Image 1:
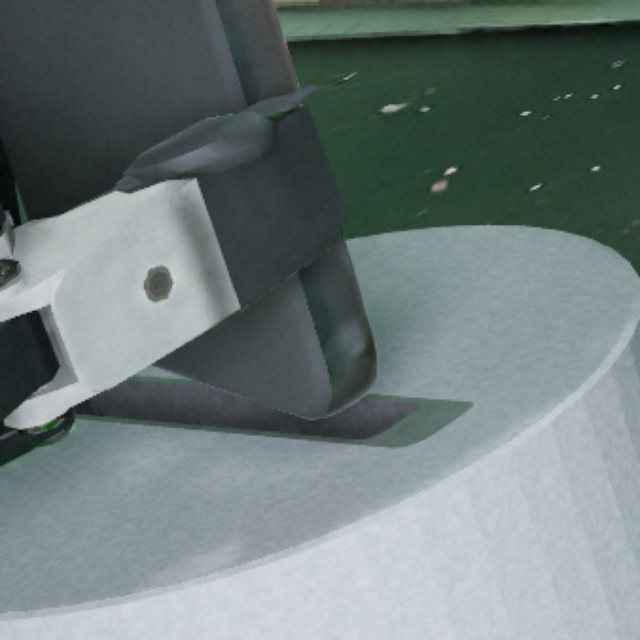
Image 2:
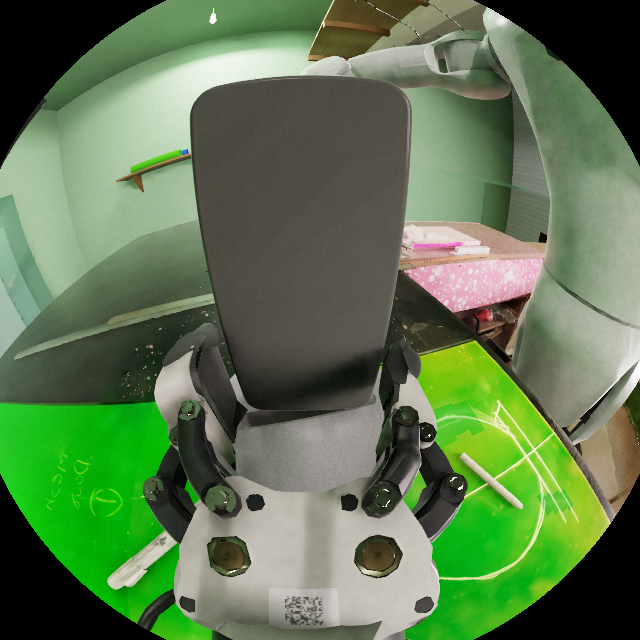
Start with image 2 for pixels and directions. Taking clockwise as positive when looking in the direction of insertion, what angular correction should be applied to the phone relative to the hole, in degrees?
-10°
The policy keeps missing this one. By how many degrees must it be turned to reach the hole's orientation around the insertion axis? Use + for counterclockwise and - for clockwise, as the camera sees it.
10°
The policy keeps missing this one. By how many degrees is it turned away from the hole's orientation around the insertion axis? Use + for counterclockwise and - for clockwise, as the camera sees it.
-10°
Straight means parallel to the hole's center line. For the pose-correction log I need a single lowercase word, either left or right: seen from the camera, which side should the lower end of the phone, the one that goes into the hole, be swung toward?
right
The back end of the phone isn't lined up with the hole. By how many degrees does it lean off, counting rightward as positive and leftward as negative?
+3°
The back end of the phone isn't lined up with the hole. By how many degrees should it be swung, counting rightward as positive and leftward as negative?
-3°
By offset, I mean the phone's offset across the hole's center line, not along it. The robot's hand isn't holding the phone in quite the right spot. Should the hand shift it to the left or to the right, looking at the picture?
It should shift it to the left.
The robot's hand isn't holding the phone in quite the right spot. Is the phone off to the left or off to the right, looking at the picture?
It's off to the right.
